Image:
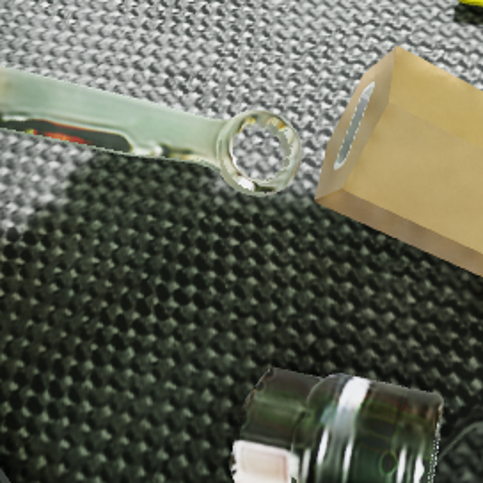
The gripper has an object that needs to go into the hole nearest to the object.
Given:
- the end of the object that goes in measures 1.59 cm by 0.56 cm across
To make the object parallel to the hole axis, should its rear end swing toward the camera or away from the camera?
away
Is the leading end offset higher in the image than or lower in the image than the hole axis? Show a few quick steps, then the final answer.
Leading end at (299,162), hole at (354,125)
Gap along the axis ≈ 6.2 mm
Pushed straight in, it lands at (328,176)
Its miss has a component of 57.0 px down in the image
Scale that way ≈ 5.25 px/mm
Offset = 57.0 / 5.25 = 10.9 mm
=> lower
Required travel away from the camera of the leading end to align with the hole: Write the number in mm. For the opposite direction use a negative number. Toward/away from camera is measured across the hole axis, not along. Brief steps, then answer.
Leading end at (299,162), hole at (354,125)
Gap along the axis ≈ 6.2 mm
Pushed straight in, it lands at (328,176)
Its miss has a component of 1.8 px away from the camera
Scale that way ≈ 1.17 px/mm
Offset = 1.8 / 1.17 = 1.5 mm
=> -1.5
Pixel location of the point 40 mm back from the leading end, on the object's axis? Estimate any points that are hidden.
(73,107)
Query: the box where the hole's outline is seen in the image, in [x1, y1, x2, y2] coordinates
[335, 86, 372, 165]
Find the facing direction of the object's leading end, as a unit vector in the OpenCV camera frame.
[0.88, 0.23, 0.42]
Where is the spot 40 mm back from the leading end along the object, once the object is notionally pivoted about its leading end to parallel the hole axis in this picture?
(91,67)
